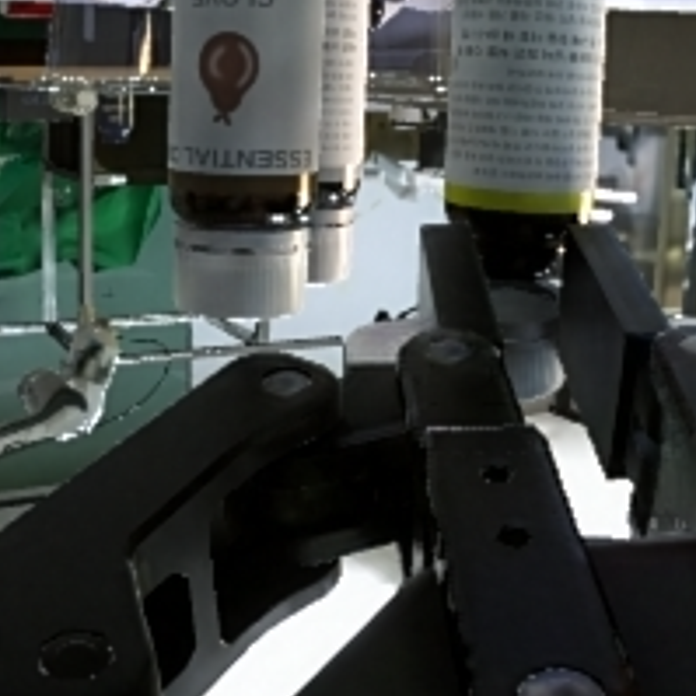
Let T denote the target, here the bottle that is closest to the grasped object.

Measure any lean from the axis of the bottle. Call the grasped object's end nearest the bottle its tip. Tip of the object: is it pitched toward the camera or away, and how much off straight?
Toward, 11°
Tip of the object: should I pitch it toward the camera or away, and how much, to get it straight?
Away, 11°
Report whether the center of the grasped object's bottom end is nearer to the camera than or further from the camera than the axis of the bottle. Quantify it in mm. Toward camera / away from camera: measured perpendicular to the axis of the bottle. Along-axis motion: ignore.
Unclear from this view: probably between 5.0 mm nearer and 9.0 mm further. A closer look or another angle would help.
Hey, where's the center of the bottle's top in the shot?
[514, 272]
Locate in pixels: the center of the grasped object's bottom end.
[505, 296]
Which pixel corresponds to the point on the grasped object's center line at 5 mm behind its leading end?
[503, 325]
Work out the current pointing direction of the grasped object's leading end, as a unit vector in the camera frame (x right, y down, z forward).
[0.01, -0.93, -0.38]
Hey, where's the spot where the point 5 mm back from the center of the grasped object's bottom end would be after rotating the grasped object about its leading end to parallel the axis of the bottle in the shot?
[503, 326]
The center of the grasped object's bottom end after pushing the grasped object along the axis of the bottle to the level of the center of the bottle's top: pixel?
[507, 272]
